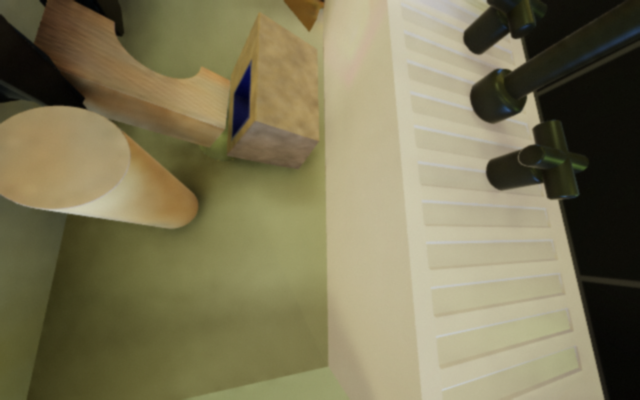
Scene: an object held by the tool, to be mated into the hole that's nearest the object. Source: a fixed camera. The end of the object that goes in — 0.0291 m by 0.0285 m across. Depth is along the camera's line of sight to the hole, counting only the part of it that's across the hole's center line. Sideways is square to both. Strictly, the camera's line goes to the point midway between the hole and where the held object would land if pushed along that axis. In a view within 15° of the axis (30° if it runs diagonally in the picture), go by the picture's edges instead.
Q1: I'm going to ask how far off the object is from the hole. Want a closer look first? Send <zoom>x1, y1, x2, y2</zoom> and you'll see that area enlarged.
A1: <zoom>0, 20, 310, 330</zoom>
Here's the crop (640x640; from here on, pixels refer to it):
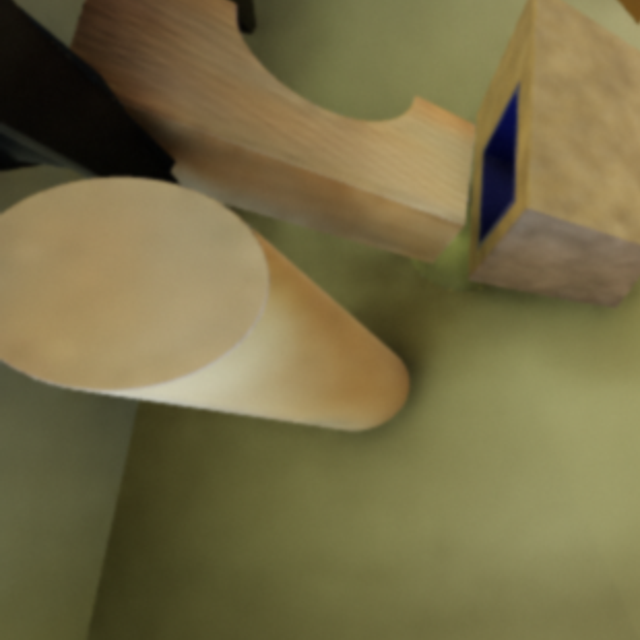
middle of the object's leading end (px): (453, 199)
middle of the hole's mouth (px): (496, 172)
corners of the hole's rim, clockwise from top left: (517, 90), (512, 198), (479, 243), (484, 152)
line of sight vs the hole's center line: 77°
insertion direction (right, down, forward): [0.79, 0.08, 0.60]
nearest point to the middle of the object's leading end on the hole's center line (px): (458, 159)
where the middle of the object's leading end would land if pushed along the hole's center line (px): (491, 210)
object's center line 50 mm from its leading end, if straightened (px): (192, 120)

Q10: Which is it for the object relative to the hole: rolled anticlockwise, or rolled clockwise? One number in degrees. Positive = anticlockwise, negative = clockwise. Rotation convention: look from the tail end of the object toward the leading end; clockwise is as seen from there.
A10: 1

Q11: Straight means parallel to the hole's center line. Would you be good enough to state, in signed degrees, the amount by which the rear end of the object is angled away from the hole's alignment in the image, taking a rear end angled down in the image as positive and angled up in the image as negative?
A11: -5°

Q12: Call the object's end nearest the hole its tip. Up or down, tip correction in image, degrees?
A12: Up 5°

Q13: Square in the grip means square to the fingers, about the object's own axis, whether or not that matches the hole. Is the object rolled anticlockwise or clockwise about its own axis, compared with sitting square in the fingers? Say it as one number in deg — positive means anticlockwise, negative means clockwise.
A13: -2

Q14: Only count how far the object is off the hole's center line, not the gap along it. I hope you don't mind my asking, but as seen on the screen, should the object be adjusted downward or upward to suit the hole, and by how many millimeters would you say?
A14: Upward, 10.6 mm

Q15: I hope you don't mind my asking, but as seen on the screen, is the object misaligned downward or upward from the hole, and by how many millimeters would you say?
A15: Downward, 10.6 mm
